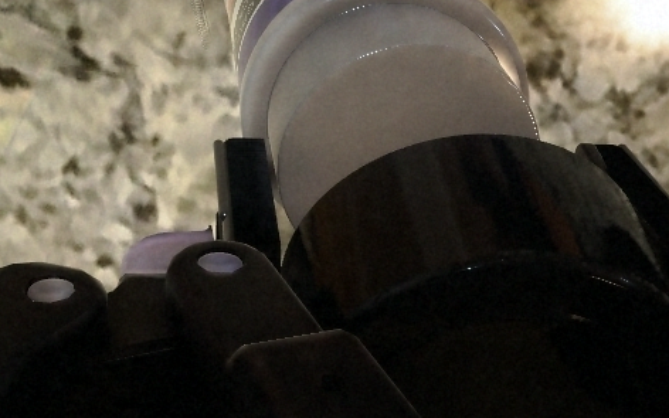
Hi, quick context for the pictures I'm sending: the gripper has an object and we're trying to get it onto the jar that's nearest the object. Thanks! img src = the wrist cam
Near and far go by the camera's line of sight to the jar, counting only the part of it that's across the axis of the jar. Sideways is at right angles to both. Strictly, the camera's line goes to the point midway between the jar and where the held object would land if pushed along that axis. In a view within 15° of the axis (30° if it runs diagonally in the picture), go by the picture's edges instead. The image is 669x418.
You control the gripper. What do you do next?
Swing the object's back end 5 degrees right and 10 degrees towards the camera, pivoting on its leading end. Move the object 2 mm towards the camera. Then guide it straight on.
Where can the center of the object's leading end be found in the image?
(459, 279)
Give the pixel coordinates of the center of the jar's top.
(409, 168)
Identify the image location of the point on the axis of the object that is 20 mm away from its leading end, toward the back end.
(496, 406)
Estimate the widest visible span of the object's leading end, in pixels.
366 px
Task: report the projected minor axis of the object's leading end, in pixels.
264 px
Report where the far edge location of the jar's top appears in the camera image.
(455, 272)
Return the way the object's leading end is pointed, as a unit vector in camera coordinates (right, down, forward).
[-0.01, -0.54, 0.84]
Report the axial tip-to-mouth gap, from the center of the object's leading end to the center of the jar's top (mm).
28 mm
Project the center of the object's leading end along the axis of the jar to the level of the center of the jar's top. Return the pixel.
(415, 180)
